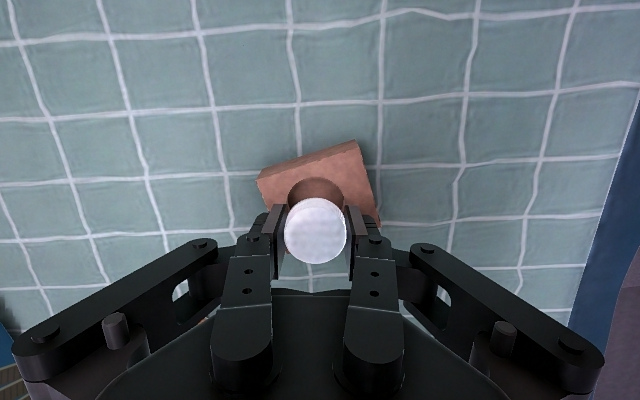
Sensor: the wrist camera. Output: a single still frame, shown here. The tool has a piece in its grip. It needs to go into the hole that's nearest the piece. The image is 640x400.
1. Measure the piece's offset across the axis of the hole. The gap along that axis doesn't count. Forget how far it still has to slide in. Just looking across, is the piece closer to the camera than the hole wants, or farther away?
farther away
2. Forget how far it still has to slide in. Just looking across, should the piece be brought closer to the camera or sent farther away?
closer
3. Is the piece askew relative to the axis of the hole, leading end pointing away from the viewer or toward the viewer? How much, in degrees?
2° away
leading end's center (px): (315, 225)
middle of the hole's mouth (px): (315, 204)
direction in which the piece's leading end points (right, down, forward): [0.00, -0.34, 0.94]
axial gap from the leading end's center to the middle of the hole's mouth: 16 mm
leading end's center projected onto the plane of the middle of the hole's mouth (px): (315, 212)
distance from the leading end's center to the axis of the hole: 5 mm
